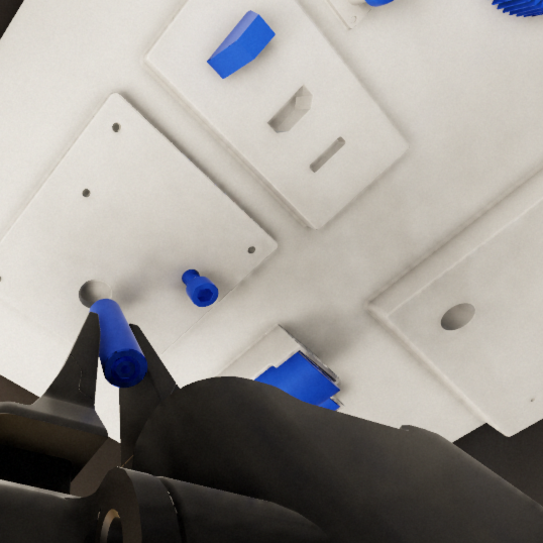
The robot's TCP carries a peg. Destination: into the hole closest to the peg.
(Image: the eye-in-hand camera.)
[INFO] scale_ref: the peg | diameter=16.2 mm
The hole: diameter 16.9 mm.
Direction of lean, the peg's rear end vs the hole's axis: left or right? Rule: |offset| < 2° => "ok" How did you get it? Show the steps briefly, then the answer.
Leading end at (105, 313)
30 mm back along its center line: (116, 343)
If it were straight, that would be at (113, 351)
The difference has a component of 3.8 px right
At about 2.43 px/mm, that's 3.8 / 2.43 = 1.6 mm
Its rear end leans asin(1.6 / 30) = 3° that way, so its leading end points left
Answer: right
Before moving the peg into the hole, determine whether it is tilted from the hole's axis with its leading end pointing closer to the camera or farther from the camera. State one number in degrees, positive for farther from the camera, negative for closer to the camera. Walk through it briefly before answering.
If it were straight, the peg would be seen about 32° from end-on
It's seen about 26° from end-on
Its rear end leans 32 - 26 = 6° closer to the camera, so its leading end points farther from the camera
Answer: +6
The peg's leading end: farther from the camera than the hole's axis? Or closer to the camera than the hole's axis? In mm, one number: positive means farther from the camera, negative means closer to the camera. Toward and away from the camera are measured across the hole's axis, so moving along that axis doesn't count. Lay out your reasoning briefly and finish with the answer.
Leading end at (105, 313), hole at (95, 294)
Gap along the axis ≈ 11.2 mm
Pushed straight in, it lands at (102, 302)
Its miss has a component of 9.0 px farther from the camera
Scale that way ≈ 1.67 px/mm
Offset = 9.0 / 1.67 = 5.4 mm
Answer: +5.4
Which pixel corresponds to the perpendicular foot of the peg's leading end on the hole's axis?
(97, 305)
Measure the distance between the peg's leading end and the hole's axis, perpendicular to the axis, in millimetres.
6.1 mm
